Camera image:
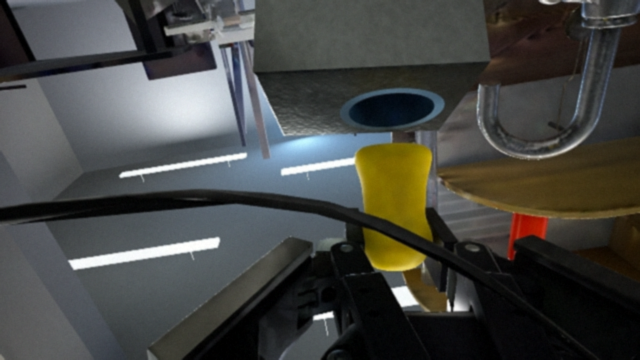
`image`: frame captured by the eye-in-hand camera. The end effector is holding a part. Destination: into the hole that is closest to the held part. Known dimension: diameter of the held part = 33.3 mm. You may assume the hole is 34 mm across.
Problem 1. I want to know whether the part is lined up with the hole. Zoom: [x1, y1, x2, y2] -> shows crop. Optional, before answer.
[280, 40, 560, 320]
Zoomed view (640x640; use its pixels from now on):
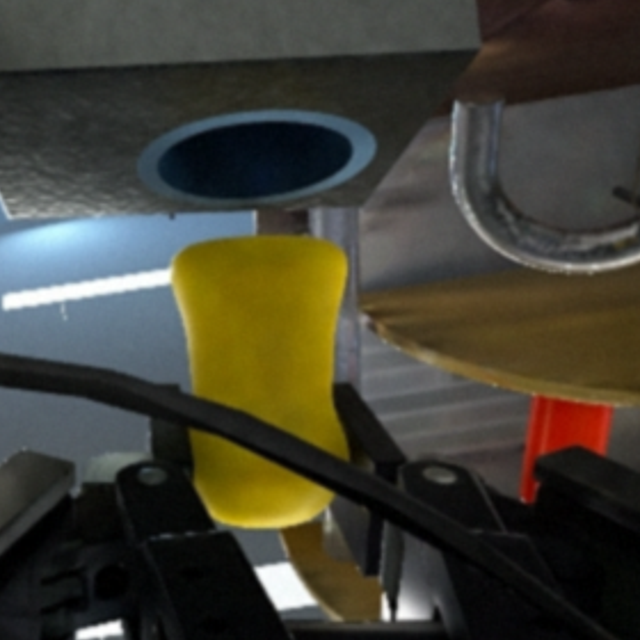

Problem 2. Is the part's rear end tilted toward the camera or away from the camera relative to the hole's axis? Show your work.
If it were straight, the part would be seen about 73° from end-on
It's seen about 79° from end-on
Its rear end leans 79 - 73 = 6° away from the camera, so its leading end points toward the camera
=> away

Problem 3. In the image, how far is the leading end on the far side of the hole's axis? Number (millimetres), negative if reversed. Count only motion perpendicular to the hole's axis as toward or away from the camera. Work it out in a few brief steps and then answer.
Leading end at [255, 252], hole at [252, 164]
Gap along the axis ≈ 11.4 mm
Pushed straight in, it lands at [252, 196]
Its miss has a component of 32.5 px away from the camera
Scale that way ≈ 1.99 px/mm
Offset = 32.5 / 1.99 = 16.3 mm
=> +16.3

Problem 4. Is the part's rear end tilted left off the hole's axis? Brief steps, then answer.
Leading end at [255, 252]
50 mm back along its center line: [262, 515]
If it were straight, that would be at [271, 517]
The difference has a component of 9.3 px left
At about 5.56 px/mm, that's 9.3 / 5.56 = 1.7 mm
Its rear end leans asin(1.7 / 50) = 2° that way, so its leading end points right
=> yes

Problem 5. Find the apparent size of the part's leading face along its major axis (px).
174 px

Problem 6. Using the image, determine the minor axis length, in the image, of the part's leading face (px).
34 px

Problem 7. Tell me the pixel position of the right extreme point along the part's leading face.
[344, 248]

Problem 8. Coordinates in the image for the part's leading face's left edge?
[170, 255]

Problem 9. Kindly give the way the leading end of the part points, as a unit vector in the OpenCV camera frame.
[0.00, -0.99, 0.12]

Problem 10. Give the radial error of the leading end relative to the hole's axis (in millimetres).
16.3 mm
